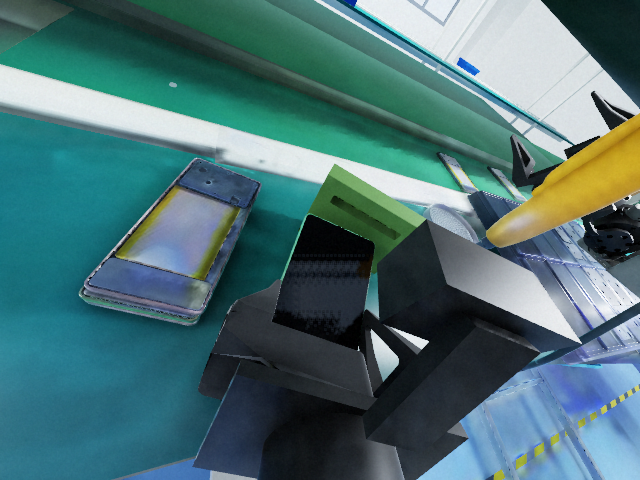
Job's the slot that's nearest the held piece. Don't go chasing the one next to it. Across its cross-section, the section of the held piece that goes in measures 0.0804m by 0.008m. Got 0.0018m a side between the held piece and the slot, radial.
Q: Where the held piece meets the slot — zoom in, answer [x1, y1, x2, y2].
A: [210, 160, 420, 370]
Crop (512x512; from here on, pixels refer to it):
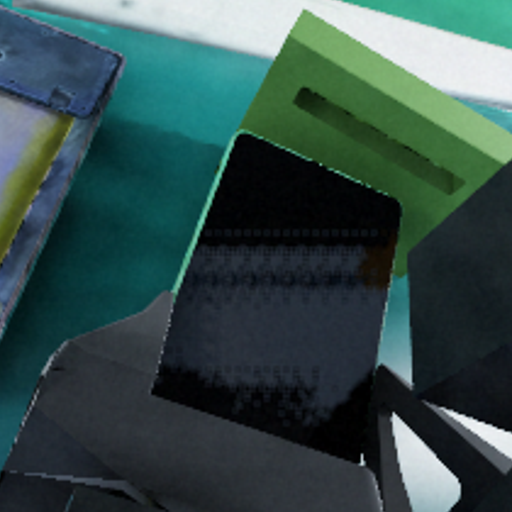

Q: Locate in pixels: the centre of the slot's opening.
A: (379, 142)

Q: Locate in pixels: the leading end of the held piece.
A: (320, 167)

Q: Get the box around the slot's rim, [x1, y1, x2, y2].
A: [291, 84, 467, 196]

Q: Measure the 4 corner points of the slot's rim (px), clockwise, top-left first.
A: (302, 84), (467, 182), (450, 196), (291, 103)

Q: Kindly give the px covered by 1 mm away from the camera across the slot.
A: 1.8

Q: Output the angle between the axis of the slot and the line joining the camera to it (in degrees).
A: 40

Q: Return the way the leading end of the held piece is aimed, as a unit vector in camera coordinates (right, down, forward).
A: [0.27, -0.85, 0.46]

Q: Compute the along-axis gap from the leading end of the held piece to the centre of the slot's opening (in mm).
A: 21.4

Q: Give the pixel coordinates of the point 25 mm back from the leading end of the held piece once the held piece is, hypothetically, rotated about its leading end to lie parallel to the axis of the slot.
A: (304, 208)

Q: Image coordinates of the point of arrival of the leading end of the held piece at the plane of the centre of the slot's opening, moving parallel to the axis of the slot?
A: (332, 136)

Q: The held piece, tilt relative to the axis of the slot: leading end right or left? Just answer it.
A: left

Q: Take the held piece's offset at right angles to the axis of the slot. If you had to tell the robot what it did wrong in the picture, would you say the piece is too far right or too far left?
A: I'd say it's too far left.

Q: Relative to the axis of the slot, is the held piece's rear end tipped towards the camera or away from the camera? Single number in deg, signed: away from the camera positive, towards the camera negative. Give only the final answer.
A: 14

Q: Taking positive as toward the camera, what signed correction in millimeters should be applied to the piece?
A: +4.9 mm

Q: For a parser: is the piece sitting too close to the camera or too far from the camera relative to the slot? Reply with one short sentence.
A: It is too far from the camera.

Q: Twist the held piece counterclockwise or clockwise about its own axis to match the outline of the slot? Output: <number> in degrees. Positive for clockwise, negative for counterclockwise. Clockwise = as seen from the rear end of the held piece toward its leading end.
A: -1
